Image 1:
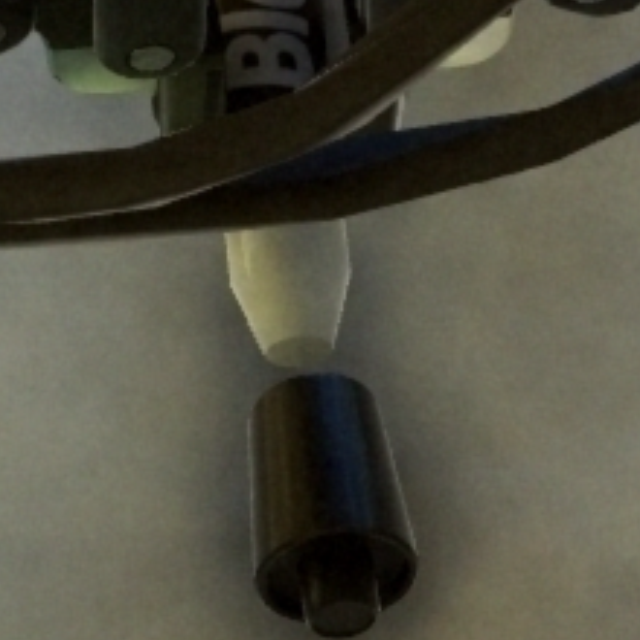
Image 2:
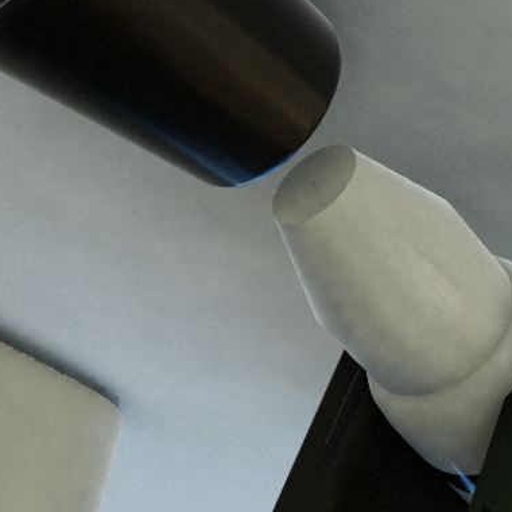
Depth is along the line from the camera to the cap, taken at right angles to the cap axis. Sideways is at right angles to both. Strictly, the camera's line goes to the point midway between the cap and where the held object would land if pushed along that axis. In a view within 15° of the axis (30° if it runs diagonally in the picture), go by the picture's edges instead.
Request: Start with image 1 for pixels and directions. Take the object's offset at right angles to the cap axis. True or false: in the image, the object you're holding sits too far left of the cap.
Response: True

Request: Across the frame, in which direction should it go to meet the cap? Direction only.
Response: right

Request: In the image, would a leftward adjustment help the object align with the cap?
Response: No

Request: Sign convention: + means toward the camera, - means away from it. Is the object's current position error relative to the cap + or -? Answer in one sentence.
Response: The error is +.

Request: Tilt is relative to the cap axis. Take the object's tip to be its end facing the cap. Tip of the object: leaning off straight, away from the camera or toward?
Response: Away
